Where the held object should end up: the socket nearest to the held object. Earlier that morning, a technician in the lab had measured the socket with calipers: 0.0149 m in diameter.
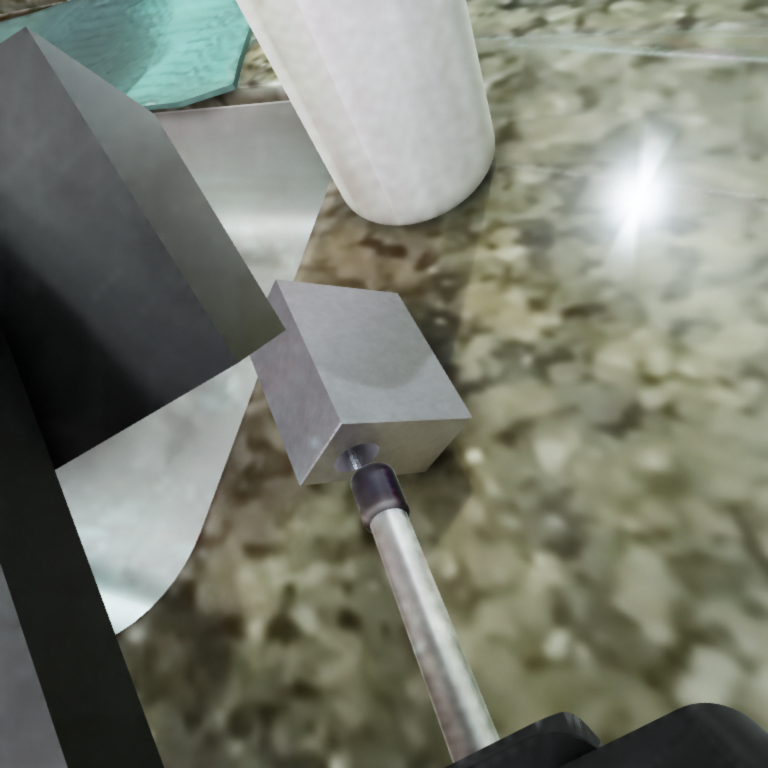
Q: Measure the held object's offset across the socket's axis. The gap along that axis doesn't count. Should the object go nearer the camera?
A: Yes
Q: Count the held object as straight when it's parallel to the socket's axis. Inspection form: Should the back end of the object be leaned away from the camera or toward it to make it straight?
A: The back end should be leaned 14° away from the camera.
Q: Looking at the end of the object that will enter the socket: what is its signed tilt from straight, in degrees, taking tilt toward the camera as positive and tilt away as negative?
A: -14°
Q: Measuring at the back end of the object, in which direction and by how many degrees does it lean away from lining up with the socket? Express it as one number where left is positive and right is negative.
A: +4°
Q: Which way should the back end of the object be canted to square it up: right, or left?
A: It should be canted right.
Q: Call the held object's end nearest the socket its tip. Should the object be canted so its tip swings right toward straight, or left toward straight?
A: Left
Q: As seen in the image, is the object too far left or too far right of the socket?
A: Too far right
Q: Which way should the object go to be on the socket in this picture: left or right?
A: left
